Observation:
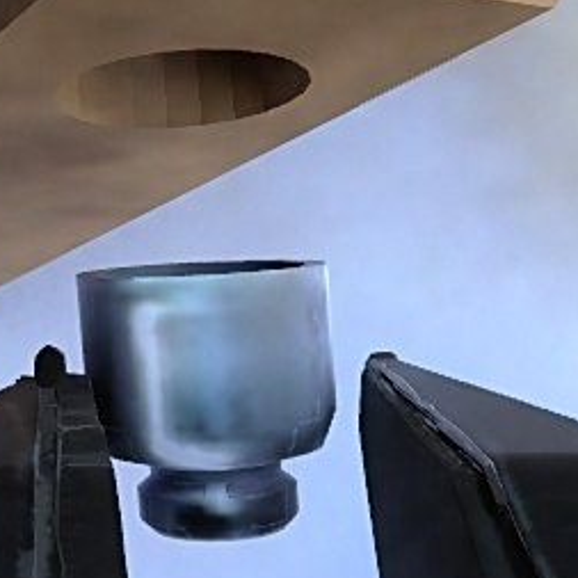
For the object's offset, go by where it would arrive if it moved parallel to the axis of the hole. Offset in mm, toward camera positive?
-2 mm
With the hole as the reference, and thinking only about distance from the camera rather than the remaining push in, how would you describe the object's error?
Further from the camera than the target
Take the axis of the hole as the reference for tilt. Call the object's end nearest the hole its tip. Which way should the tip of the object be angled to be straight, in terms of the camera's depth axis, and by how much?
Away from the camera, 15°
